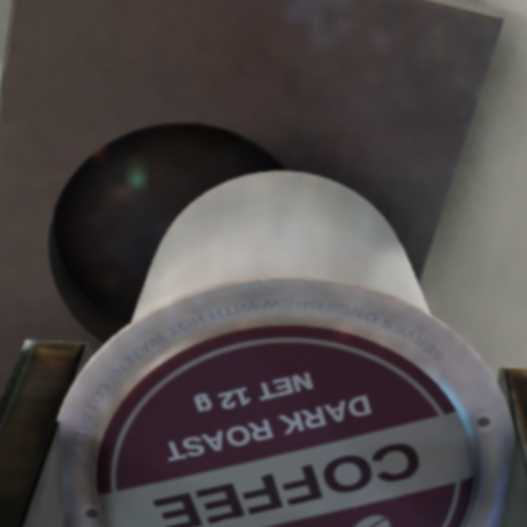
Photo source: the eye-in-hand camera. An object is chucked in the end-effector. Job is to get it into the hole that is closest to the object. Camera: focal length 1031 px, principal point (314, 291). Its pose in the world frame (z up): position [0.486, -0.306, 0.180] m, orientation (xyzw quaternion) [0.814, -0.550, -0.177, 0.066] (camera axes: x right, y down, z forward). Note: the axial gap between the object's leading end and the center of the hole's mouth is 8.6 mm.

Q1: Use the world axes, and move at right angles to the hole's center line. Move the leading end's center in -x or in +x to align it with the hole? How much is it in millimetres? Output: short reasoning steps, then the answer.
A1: Move right ≈ -13.3 mm, along [0.46, -0.82, -0.34]
Move away from the camera ≈ -4.6 mm, along [-0.89, -0.43, -0.18]
x: -13.3 × 0.46 + -4.6 × -0.89 = -2.0 mm
Answer: 2.0 mm -x

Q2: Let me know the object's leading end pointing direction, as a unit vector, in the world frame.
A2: [0.09, 0.30, -0.95]

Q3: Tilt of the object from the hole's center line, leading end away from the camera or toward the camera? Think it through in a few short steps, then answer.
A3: If it were straight, the object would be seen about 26° from end-on
It's seen about 29° from end-on
Its back end leans 29 - 26 = 3° away from the camera, so its leading end points toward the camera
Answer: toward

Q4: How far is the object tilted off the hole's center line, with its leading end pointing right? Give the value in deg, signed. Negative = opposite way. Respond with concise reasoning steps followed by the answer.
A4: Leading end at (280, 284)
30 mm back along its center line: (283, 402)
If it were straight, that would be at (310, 388)
The difference has a component of 28.6 px left
At about 8.22 px/mm, that's 28.6 / 8.22 = 3.5 mm
Its back end leans asin(3.5 / 30) = 7° that way, so its leading end points right
Answer: 7

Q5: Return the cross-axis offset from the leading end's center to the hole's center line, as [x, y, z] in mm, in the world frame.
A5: [-2.1, 12.8, 5.3]

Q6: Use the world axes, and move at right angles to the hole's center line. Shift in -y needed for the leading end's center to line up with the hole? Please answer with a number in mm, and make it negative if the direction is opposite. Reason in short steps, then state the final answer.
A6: Move right ≈ -13.3 mm, along [0.46, -0.82, -0.34]
Move away from the camera ≈ -4.6 mm, along [-0.89, -0.43, -0.18]
y: -13.3 × -0.82 + -4.6 × -0.43 = 12.9 mm
Answer: -12.9

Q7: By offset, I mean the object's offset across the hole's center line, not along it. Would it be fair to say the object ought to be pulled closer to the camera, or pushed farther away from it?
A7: pulled

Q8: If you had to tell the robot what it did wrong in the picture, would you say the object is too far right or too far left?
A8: I'd say it's too far right.
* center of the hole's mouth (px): (183, 250)
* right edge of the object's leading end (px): (406, 268)
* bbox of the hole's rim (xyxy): [48, 122, 313, 365]
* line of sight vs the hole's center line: 23°
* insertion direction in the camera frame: [-0.15, -0.43, 0.89]
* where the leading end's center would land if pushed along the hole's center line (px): (273, 261)
